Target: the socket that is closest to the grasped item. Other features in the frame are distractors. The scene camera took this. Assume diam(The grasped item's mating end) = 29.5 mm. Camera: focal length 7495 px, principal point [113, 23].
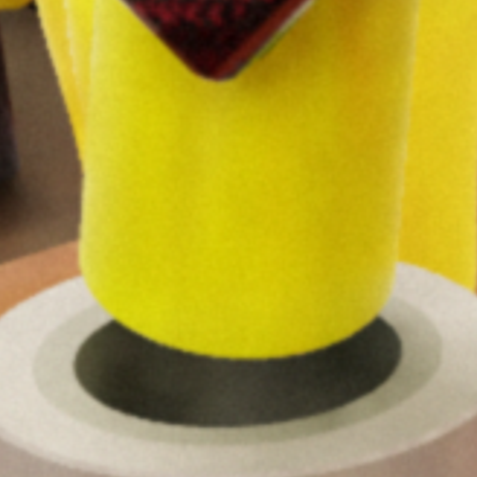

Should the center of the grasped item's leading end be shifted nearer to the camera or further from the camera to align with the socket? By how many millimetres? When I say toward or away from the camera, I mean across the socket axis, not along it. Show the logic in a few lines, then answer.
Leading end at [237, 267], socket at [237, 356]
Gap along the axis ≈ 7.6 mm
Pushed straight in, it lands at [241, 342]
Its miss has a component of 14.4 px further from the camera
Scale that way ≈ 4.49 px/mm
Offset = 14.4 / 4.49 = 3.2 mm
Final answer: 3.2 mm nearer
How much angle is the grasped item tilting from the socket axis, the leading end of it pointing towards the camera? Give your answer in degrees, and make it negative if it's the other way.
-11
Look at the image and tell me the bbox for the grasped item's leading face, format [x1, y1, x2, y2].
[79, 177, 395, 360]
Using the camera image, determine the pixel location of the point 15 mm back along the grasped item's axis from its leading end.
[246, 133]
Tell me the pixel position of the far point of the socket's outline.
[233, 289]
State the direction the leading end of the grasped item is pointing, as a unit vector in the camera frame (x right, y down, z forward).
[-0.05, 0.83, 0.55]
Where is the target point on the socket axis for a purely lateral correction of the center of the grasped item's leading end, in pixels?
[233, 281]
